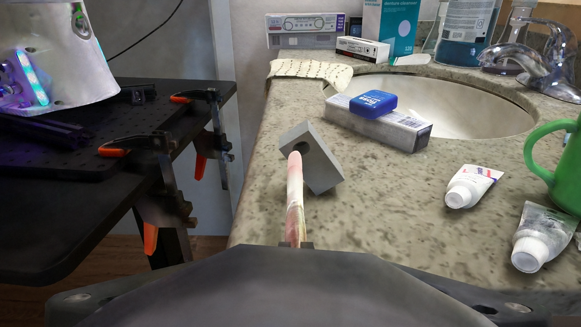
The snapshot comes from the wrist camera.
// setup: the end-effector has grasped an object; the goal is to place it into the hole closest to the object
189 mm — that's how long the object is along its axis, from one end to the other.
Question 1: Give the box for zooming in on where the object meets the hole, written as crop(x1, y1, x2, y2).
crop(250, 110, 350, 210)
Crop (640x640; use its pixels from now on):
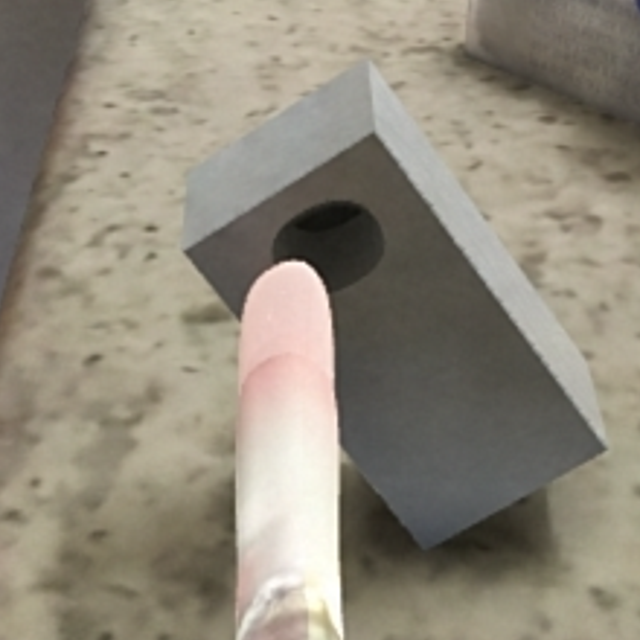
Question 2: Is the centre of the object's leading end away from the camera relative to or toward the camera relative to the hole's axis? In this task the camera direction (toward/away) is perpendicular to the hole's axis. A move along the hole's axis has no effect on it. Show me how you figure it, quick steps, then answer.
Leading end at [285, 279], hole at [328, 248]
Gap along the axis ≈ 0.1 mm
Pushed straight in, it lands at [285, 278]
Its miss has a component of 29.2 px away from the camera
Scale that way ≈ 6.73 px/mm
Offset = 29.2 / 6.73 = 4.3 mm
So: Away
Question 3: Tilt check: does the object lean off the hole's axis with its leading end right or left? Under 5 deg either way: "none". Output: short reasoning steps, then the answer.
Leading end at [285, 279]
50 mm back along its center line: [286, 498]
If it were straight, that would be at [287, 492]
The difference has a component of 2.0 px left
At about 9.03 px/mm, that's 2.0 / 9.03 = 0.2 mm
Its tail end leans asin(0.2 / 50) = 0° that way
So: none
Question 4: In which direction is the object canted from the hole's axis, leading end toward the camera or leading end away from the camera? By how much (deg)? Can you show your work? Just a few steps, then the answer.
If it were straight, the object would be seen about 28° from end-on
It's seen about 29° from end-on
Its tail end leans 29 - 28 = 1° away from the camera, so its leading end points toward the camera
So: 1 deg toward
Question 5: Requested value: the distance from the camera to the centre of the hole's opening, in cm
26.4 cm
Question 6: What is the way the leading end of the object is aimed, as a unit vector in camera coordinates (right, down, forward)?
[0.01, -0.51, 0.86]
